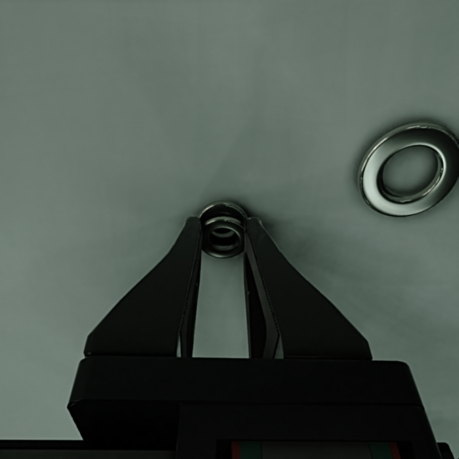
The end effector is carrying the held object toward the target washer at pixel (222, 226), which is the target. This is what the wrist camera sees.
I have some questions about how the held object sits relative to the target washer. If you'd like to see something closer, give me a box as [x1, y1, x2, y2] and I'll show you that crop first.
[170, 180, 280, 290]
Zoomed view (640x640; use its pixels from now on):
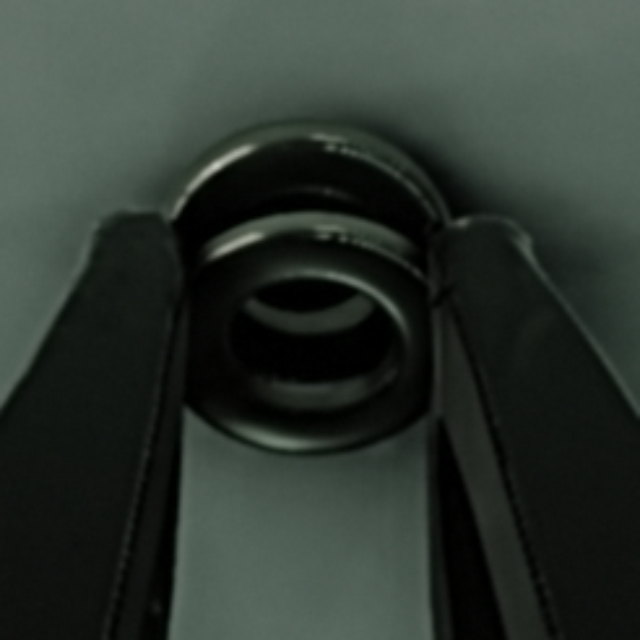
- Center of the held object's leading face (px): (310, 329)
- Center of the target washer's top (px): (307, 267)
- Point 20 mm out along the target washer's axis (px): (308, 450)
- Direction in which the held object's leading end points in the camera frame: [-0.01, -0.64, 0.77]

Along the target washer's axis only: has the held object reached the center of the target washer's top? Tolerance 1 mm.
No
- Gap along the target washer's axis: 4.4 mm
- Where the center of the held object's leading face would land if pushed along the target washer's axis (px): (310, 291)

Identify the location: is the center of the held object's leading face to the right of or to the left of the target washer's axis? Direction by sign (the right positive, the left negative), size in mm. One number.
0.2

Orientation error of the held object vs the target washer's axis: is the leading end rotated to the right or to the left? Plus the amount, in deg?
Right, 0.4°

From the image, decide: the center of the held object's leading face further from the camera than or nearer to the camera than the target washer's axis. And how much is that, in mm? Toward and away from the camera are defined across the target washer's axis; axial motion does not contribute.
Further, 1.9 mm

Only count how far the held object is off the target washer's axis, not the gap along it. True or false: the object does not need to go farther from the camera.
True

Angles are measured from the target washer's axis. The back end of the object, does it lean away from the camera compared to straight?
Yes
